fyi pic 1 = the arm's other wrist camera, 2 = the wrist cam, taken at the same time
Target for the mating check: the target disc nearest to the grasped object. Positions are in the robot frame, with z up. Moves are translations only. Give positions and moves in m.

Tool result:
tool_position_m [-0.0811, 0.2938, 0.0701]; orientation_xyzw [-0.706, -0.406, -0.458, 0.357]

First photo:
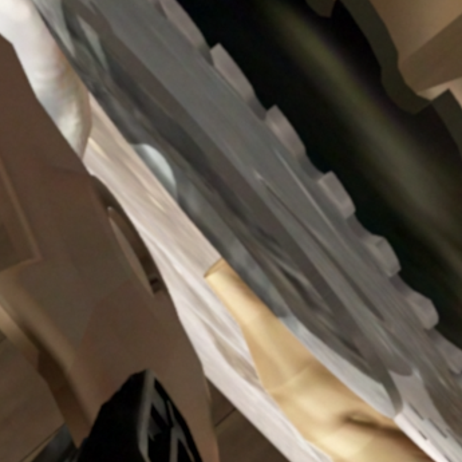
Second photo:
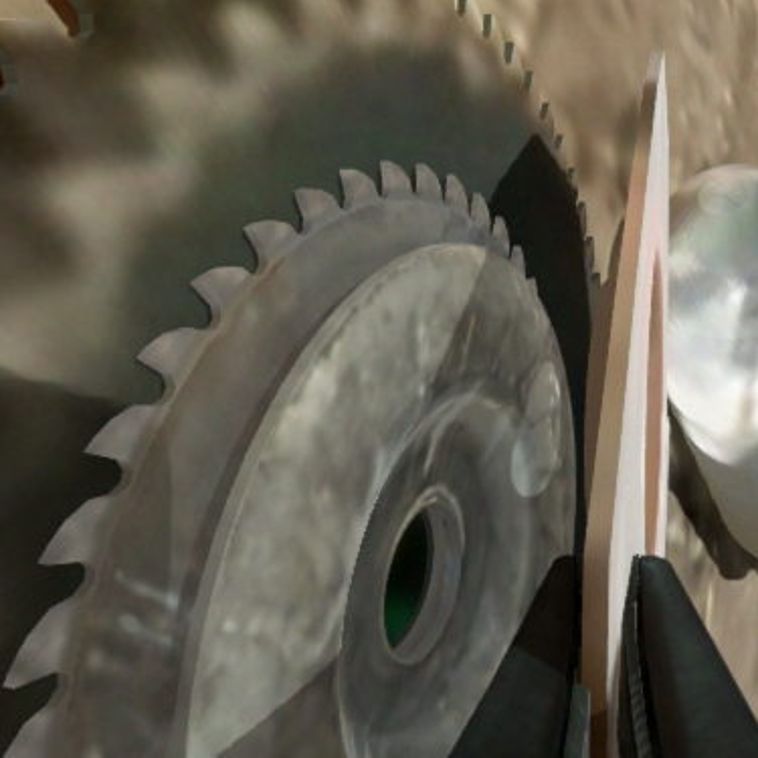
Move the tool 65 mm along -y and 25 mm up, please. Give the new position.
[-0.0811, 0.2288, 0.0951]
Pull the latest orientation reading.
[-0.706, -0.406, -0.458, 0.357]
